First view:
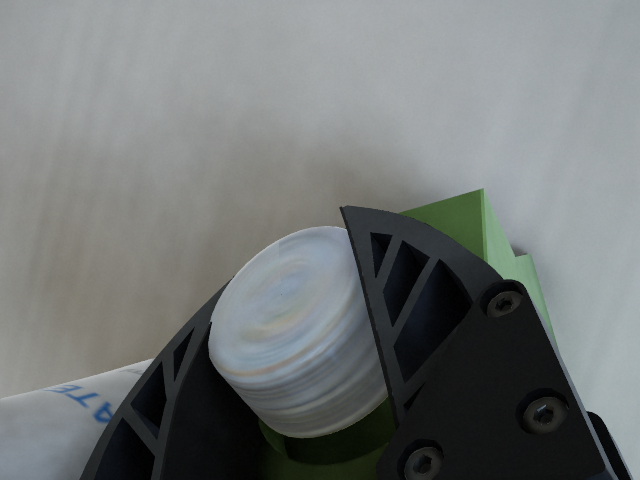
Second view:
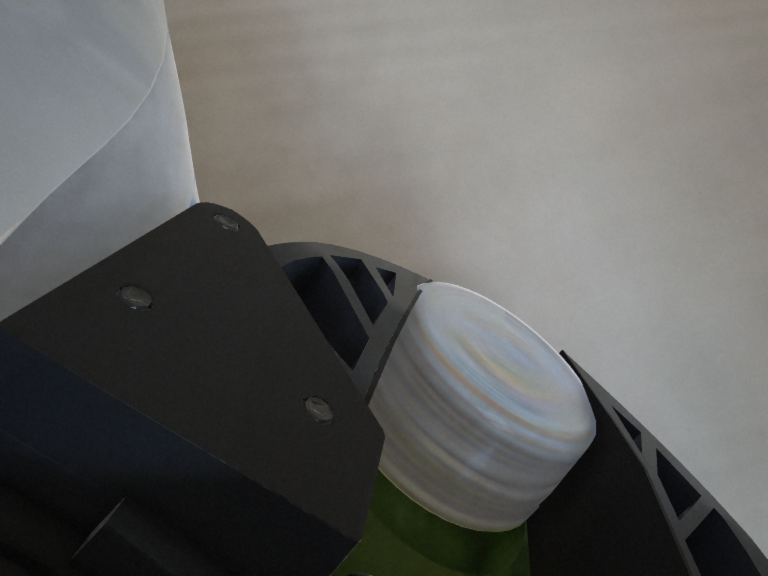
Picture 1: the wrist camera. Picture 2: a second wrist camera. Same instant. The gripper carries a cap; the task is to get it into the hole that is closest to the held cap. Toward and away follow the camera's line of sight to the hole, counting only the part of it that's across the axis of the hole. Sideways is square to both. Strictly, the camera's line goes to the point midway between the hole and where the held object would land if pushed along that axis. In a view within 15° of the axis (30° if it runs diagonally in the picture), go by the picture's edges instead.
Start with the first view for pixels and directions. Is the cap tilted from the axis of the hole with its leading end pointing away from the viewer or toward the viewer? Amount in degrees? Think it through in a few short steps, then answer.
Leading end at [334, 353]
20 mm back along its center line: [283, 296]
If it were straight, that would be at [289, 295]
The difference has a component of 3.0 px away from the viewer
At about 3.07 px/mm, that's 3.0 / 3.07 = 1.0 mm
Its back end leans asin(1.0 / 20) = 3° that way, so its leading end points toward the viewer
So: 3 degrees toward
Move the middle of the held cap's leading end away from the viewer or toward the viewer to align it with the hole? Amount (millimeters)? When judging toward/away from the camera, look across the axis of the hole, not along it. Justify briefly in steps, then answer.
The first view: leading end at [334, 353], hole at [345, 369]
The second view: leading end at [438, 434], hole at [429, 455]
Let g be the gap along the axis, d the offset away from the first view's camera, and s the offset to the right in the first view
s ≈ 0.2 mm
In the first view it looks 4.1 mm out along the axis: 0.71 g + 0.71 d = 4.1
In the second view it looks -1.5 mm across the axis (down is positive): -0.69 d + 0.73 s = -1.5
Solving: g = 3.4 mm, d = 2.4 mm
So: 2.4 mm toward
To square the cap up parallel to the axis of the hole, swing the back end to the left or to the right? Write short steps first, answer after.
Leading end at [334, 353]
20 mm back along its center line: [283, 296]
If it were straight, that would be at [289, 295]
The difference has a component of 6.3 px to the left
At about 5.04 px/mm, that's 6.3 / 5.04 = 1.2 mm
Its back end leans asin(1.2 / 20) = 3° that way, so its leading end points to the right
So: Right
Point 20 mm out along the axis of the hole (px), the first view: [301, 312]
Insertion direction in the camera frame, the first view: [0.46, 0.67, 0.58]
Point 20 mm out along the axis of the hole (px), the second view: [502, 384]
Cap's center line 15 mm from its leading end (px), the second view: [487, 376]
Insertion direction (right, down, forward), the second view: [-0.58, 0.70, 0.41]
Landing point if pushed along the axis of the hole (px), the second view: [427, 445]
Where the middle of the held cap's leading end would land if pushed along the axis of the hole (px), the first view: [341, 362]
